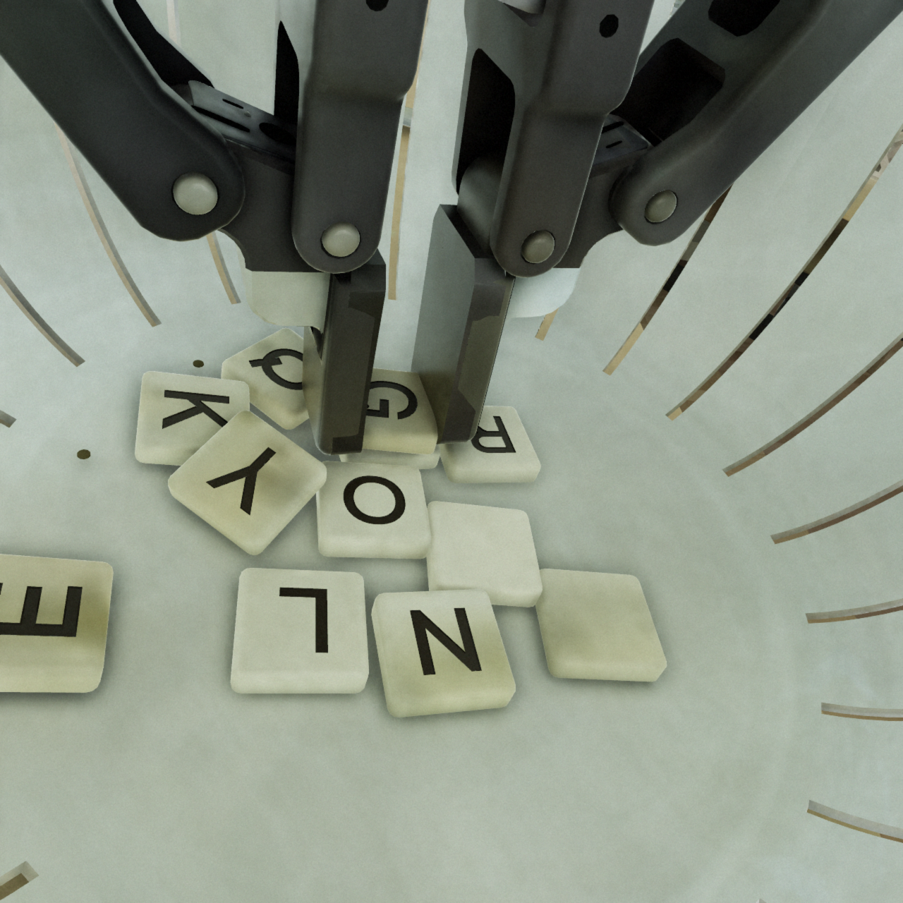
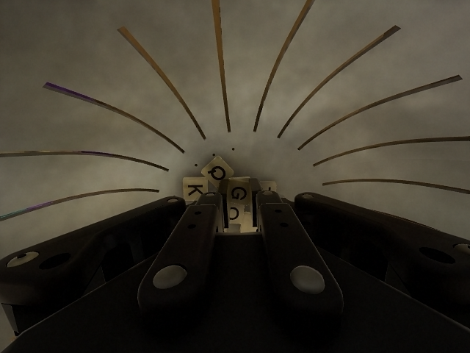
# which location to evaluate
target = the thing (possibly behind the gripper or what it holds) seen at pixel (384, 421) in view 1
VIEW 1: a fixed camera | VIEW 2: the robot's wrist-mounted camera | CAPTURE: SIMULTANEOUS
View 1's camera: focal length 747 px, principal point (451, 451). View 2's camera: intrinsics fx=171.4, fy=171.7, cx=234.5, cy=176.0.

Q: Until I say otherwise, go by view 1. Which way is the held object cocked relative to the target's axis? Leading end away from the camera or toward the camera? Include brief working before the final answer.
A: Leading end at (384, 417)
10 mm back along its center line: (391, 377)
If it were straight, that would be at (394, 376)
The difference has a component of 1.7 px toward the camera
At about 3.27 px/mm, that's 1.7 / 3.27 = 0.5 mm
Its tail end leans asin(0.5 / 10) = 3° that way, so its leading end points away from the camera
So: Away
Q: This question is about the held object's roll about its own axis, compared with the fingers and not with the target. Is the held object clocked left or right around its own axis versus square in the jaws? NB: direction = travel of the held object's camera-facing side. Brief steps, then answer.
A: Across its leading end, its midline runs from (335, 412) to (432, 422)
Square in the fingers, that would run from (336, 420) to (431, 414)
So it's rolled about 13° left
So: Left
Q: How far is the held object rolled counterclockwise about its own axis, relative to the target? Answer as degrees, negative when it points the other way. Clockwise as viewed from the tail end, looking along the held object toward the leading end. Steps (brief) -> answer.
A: Across its leading end, its midline runs from (335, 412) to (432, 422)
Matched to the target, that would run from (336, 420) to (430, 413)
So it's rolled about 15° clockwise
So: -15
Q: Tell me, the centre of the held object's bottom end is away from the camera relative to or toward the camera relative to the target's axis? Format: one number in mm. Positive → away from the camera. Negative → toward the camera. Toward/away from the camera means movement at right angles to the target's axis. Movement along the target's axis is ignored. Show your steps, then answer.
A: View 1: leading end at (384, 417), target at (384, 421)
View 2: leading end at (239, 190), target at (239, 189)
Let g be the gap along the axis, d the offset away from view 1's camera, and s the offset to the right in view 1
s ≈ -0.2 mm
In view 1 it looks 0.7 mm out along the axis: 0.77 g + 0.64 d = 0.7
In view 2 it looks 0.8 mm out along the axis: 0.32 g - 0.79 d + 0.51 s = 0.8
Solving: g = 1.4 mm, d = -0.6 mm
So: -0.6
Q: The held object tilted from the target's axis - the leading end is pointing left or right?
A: Right
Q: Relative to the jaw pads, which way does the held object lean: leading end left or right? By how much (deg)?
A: 0°
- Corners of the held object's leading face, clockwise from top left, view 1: (337, 380), (431, 390), (434, 457), (332, 447)
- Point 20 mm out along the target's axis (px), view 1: (405, 336)
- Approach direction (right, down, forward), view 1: [-0.24, 0.72, 0.65]
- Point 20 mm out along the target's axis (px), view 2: (241, 199)
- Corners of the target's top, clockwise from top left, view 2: (226, 179), (250, 177), (251, 200), (228, 201)
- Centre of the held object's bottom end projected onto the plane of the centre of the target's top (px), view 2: (239, 190)
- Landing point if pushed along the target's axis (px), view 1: (383, 422)
